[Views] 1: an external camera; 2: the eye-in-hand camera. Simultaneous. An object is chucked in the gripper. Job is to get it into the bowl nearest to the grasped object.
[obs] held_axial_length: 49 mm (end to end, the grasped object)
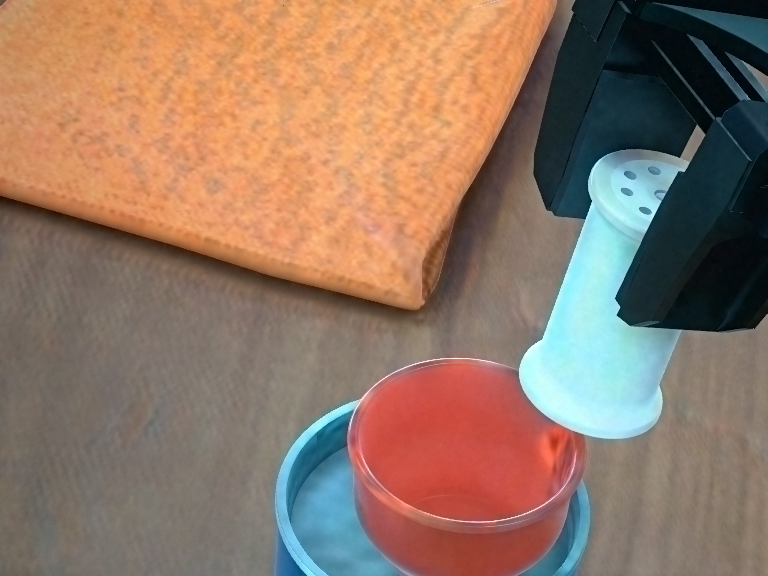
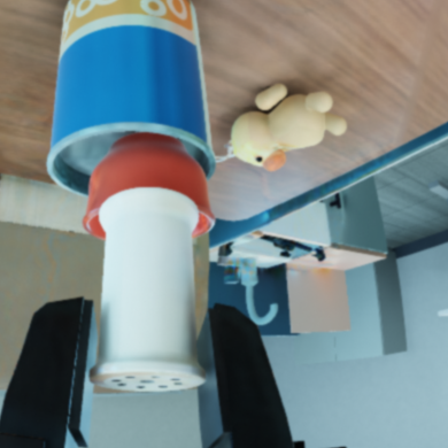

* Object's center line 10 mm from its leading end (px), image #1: (604, 352)
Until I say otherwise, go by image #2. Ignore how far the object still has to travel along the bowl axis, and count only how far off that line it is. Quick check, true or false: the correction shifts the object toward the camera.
False
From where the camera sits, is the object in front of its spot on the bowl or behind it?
in front
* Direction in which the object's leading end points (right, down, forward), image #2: [0.04, -0.82, 0.56]
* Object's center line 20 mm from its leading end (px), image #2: (148, 277)
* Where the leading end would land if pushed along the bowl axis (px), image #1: (586, 407)
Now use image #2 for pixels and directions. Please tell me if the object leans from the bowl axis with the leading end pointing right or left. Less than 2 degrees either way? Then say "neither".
neither
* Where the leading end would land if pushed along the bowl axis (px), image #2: (148, 199)
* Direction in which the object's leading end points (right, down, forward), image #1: [-0.25, 0.77, 0.58]
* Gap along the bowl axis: 4.9 mm
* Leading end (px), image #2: (148, 215)
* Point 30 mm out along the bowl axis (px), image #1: (482, 329)
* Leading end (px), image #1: (589, 390)
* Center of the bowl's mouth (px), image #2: (148, 227)
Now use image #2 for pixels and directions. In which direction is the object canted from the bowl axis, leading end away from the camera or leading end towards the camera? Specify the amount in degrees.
12 degrees away
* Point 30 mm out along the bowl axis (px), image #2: (149, 311)
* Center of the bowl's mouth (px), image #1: (467, 439)
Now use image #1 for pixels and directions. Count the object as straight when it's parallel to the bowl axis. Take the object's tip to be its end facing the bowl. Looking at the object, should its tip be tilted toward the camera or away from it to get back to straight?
away
